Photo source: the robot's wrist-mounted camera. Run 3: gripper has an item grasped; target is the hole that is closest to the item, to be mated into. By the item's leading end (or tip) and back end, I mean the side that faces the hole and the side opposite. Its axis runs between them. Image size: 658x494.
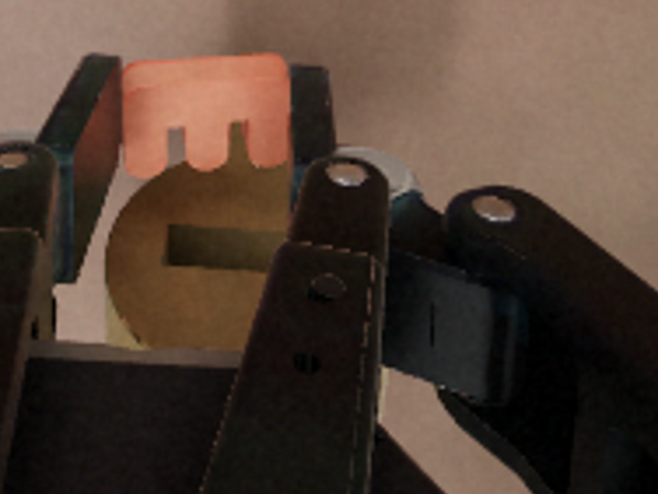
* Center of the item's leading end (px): (205,159)
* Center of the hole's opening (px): (253,250)
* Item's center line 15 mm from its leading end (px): (207,94)
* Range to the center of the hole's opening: 17.4 cm
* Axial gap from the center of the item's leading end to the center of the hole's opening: 12.6 mm
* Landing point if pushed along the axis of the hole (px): (202,210)
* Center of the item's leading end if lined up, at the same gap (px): (257,196)
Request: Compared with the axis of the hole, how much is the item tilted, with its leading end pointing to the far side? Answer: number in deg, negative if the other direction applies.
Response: 0
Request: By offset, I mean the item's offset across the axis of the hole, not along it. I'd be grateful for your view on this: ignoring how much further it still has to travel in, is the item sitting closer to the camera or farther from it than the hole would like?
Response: farther
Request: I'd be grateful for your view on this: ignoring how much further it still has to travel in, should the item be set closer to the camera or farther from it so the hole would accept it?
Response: closer
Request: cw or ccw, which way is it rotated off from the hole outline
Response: ccw
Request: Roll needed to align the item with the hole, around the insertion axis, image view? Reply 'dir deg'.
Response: cw 11
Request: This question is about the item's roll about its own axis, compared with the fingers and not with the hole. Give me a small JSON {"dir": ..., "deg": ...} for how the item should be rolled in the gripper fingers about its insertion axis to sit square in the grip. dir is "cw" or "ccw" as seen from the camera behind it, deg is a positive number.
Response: {"dir": "cw", "deg": 11}
